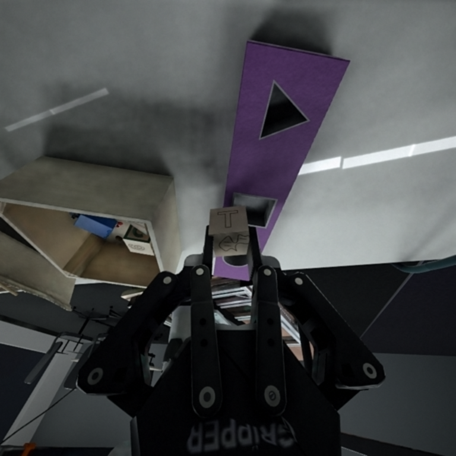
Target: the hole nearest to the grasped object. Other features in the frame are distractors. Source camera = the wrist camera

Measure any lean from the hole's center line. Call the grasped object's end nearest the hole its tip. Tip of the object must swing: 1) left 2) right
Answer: 2
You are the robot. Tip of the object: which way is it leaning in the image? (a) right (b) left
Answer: b
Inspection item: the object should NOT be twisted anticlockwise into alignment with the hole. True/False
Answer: True
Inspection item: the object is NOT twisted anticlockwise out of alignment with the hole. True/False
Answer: False
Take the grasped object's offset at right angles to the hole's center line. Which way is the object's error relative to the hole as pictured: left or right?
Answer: Left
